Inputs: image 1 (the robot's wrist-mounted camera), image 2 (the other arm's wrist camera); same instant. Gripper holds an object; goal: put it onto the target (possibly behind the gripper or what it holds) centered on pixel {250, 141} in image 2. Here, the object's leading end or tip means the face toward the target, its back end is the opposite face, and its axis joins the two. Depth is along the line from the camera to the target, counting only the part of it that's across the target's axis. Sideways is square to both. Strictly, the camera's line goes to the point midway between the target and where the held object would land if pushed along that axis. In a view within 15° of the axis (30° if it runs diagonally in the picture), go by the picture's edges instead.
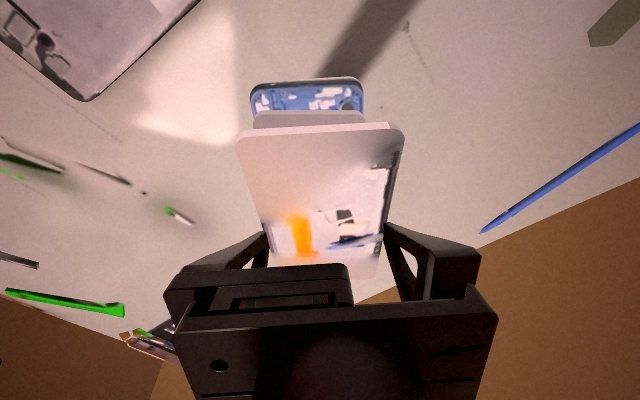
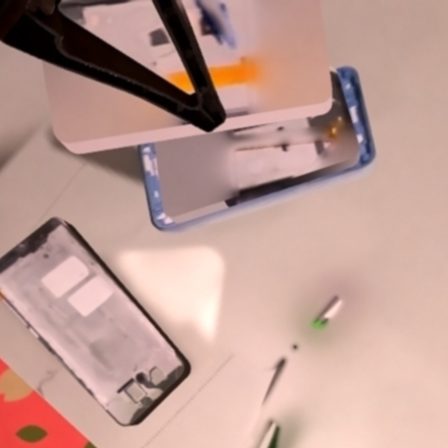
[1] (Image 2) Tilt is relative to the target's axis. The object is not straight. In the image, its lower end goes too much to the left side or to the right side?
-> left
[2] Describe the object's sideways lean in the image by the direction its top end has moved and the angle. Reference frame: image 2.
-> Right, 7°
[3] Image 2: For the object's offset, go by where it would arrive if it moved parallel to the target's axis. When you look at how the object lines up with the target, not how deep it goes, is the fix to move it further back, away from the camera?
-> No
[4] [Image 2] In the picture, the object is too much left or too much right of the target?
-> Too much left
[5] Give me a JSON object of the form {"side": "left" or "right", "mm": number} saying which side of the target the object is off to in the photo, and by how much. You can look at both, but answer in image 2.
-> {"side": "left", "mm": 11}
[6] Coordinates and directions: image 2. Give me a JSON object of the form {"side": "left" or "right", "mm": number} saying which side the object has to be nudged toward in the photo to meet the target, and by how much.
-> {"side": "right", "mm": 11}
